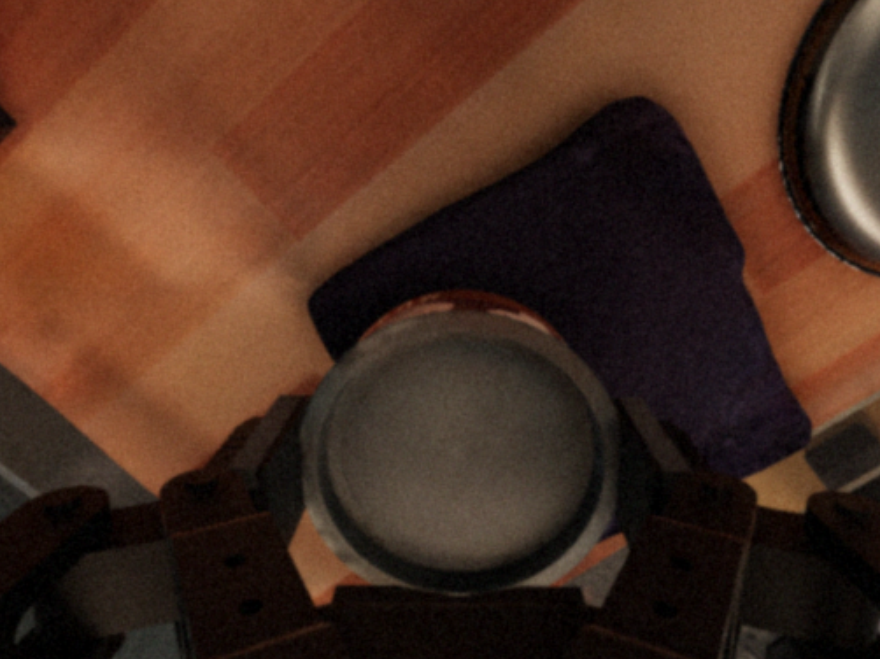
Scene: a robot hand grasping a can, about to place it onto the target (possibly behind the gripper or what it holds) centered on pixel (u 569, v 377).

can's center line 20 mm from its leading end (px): (460, 445)
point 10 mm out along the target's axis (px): (575, 397)
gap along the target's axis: 8.3 mm
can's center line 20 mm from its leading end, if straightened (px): (461, 456)
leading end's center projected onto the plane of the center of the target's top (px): (461, 391)

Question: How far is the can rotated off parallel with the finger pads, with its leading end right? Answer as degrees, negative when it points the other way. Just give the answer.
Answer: 1

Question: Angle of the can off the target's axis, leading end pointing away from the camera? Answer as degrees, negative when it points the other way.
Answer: 8

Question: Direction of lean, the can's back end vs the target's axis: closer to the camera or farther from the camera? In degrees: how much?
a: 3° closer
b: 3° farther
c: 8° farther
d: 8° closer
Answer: d

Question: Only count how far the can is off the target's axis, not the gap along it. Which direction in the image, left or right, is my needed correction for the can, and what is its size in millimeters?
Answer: Right, 28.1 mm
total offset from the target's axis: 28.1 mm
